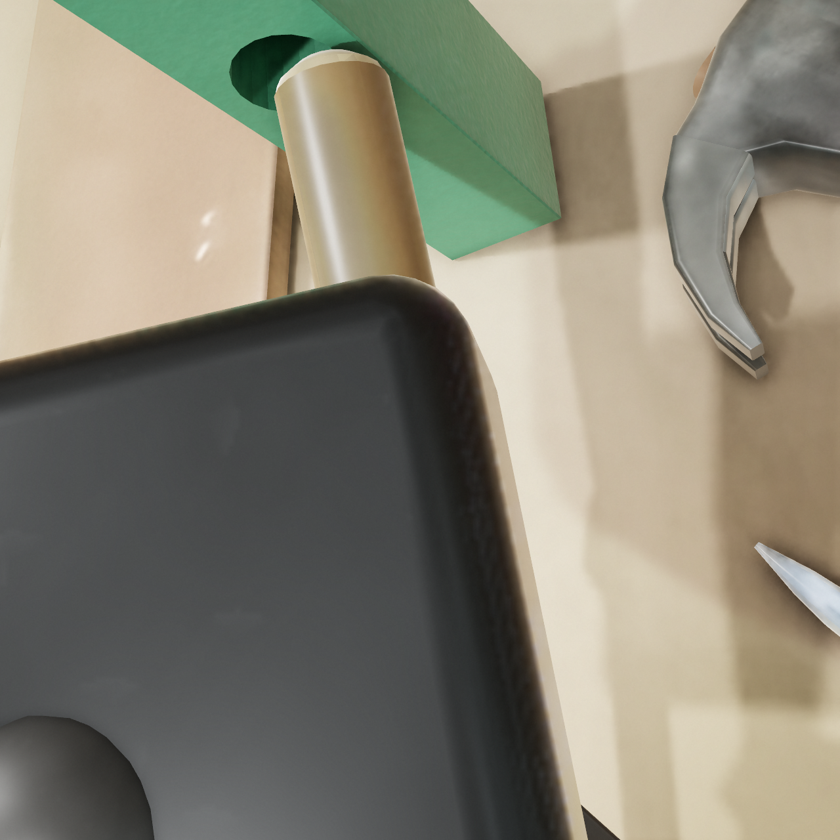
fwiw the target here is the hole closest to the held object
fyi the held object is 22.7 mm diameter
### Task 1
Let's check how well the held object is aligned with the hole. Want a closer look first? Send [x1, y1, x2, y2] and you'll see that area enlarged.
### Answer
[140, 10, 470, 340]
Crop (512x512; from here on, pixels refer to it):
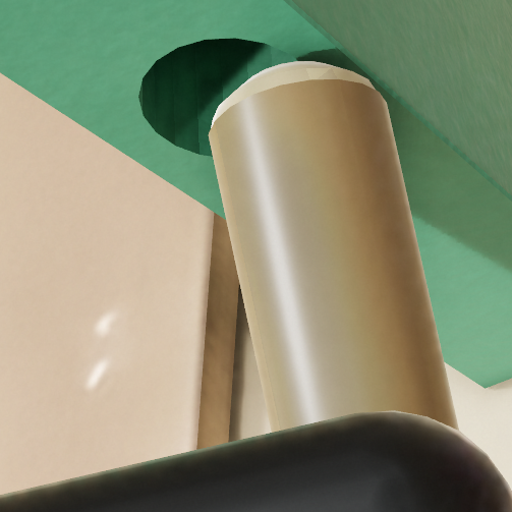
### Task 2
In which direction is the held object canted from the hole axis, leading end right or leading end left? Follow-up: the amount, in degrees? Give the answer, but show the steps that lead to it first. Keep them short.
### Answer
Leading end at (289, 83)
30 mm back along its center line: (338, 311)
If it were straight, that would be at (303, 291)
The difference has a component of 36.2 px right
At about 8.16 px/mm, that's 36.2 / 8.16 = 4.4 mm
Its rear end leans asin(4.4 / 30) = 8° that way, so its leading end points left
So: 8° left
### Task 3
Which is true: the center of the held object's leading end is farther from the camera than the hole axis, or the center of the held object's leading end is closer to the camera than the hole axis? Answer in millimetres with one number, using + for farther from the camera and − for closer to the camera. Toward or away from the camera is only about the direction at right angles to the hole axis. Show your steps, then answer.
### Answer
Leading end at (289, 83), hole at (230, 101)
Gap along the axis ≈ 3.0 mm
Pushed straight in, it lands at (288, 64)
Its miss has a component of 36.7 px closer to the camera
Scale that way ≈ 5.28 px/mm
Offset = 36.7 / 5.28 = 7.0 mm
So: -7.0
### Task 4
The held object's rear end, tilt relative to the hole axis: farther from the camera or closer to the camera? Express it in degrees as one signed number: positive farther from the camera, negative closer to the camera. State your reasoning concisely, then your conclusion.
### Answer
If it were straight, the held object would be seen about 51° from end-on
It's seen about 64° from end-on
Its rear end leans 64 - 51 = 13° farther from the camera, so its leading end points closer to the camera
So: +13
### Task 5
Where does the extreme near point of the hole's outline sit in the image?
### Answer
(224, 37)
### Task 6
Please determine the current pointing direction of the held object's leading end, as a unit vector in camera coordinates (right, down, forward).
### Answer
[-0.21, -0.97, 0.06]
